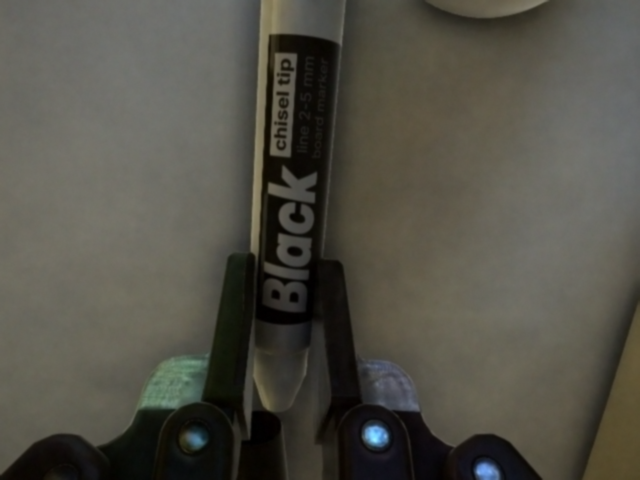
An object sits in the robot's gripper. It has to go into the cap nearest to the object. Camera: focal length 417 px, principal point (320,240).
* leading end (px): (277,402)
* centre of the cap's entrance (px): (255,427)
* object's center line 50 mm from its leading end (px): (288,225)
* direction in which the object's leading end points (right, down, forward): [-0.08, 0.96, 0.26]
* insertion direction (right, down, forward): [0.00, 0.97, 0.24]
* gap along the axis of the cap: 9.7 mm
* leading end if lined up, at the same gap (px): (253,397)
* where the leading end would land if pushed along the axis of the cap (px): (278,433)
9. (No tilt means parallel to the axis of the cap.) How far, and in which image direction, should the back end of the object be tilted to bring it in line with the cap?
5° to the left
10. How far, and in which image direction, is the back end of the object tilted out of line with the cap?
5° to the right
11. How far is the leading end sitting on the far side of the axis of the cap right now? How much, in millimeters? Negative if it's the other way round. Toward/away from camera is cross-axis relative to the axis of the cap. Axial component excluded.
-3.4
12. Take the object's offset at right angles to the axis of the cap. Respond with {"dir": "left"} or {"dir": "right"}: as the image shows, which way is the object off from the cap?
{"dir": "right"}
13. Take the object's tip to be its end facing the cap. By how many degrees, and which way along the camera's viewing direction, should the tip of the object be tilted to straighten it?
2° toward the camera
